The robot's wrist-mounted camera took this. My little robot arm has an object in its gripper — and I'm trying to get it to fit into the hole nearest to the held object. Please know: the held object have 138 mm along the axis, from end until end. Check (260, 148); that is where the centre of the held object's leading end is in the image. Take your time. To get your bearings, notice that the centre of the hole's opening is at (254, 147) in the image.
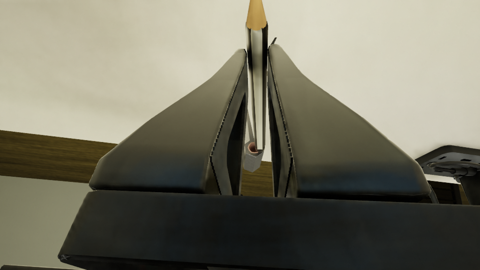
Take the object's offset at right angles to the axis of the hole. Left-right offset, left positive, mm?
-4.6 mm

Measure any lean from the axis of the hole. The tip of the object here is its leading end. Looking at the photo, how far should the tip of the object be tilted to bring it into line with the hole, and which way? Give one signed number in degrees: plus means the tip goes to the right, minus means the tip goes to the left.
-5.6°

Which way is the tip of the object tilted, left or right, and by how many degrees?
Right, 5.6 degrees

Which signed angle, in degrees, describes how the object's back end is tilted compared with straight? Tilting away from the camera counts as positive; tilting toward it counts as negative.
-7.5°

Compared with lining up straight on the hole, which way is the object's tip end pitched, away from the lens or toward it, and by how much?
Away from the lens, 7.5°

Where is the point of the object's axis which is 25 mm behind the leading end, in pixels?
(259, 135)

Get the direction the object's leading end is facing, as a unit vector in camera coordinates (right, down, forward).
[0.08, 0.40, 0.91]

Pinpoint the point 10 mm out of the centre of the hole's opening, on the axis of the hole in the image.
(255, 141)

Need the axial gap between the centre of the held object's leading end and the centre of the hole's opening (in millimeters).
2.1

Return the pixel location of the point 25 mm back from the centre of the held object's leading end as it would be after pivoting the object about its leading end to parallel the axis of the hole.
(264, 132)

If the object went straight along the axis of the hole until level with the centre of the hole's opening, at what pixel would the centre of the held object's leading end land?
(259, 149)

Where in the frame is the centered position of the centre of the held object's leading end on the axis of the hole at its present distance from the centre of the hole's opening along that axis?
(254, 146)
